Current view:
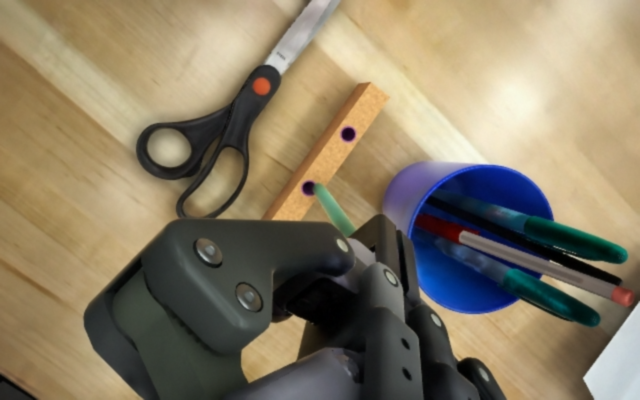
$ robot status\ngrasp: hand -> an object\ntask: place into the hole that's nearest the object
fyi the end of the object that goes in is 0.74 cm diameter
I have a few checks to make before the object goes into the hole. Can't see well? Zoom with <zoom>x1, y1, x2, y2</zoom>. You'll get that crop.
<zoom>270, 140, 370, 240</zoom>
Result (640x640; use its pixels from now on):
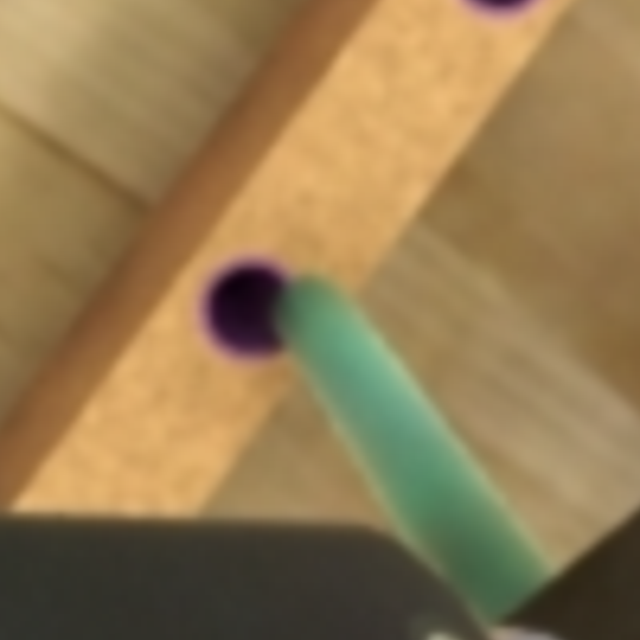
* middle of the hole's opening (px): [251, 309]
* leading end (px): [310, 310]
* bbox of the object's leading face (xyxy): [271, 272, 348, 348]
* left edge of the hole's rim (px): [208, 310]
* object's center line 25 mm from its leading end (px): [345, 361]
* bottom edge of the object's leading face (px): [310, 348]
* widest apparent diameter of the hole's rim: 85 px
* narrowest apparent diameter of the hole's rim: 83 px
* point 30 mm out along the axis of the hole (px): [285, 369]
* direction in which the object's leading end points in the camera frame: [-0.13, -0.20, 0.97]
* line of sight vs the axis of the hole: 11 deg

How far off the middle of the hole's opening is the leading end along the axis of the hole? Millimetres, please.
Hard to tell from nearly end-on: roughly 0 to 18 mm. A look from the side would help.
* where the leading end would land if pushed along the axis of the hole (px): [306, 305]

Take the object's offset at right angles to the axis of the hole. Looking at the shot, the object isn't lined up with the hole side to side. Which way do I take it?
Left

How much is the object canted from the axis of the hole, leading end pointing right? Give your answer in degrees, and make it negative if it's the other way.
0
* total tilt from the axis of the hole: 0 deg
